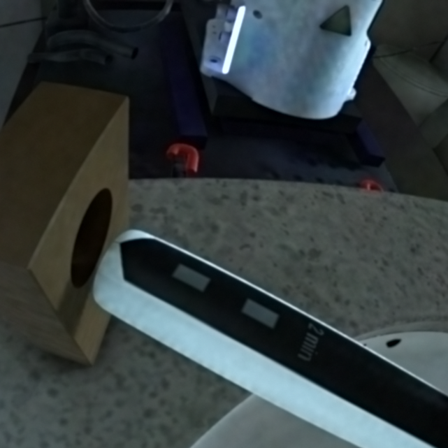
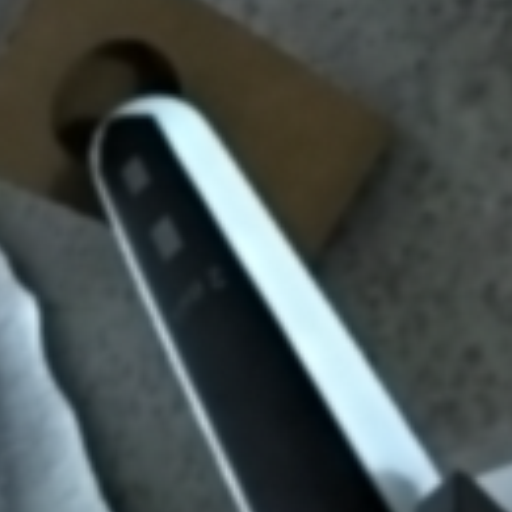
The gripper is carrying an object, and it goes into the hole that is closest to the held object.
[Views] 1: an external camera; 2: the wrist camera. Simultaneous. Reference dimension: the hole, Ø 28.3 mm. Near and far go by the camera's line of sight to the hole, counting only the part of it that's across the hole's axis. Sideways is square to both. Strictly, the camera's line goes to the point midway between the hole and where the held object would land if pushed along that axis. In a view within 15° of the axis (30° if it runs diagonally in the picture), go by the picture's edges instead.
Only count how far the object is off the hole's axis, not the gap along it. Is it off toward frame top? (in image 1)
No
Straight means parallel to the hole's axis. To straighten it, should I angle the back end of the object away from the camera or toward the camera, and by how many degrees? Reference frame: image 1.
Away from the camera, 9 degrees
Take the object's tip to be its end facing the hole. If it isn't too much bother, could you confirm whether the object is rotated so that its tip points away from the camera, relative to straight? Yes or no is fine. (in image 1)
Yes
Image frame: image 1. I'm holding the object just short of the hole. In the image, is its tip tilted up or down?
Up
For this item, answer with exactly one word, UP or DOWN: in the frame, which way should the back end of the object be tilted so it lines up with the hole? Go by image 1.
UP
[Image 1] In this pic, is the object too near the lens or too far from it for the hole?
Too far
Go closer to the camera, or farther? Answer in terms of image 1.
Closer.
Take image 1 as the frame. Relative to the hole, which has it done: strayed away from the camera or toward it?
away
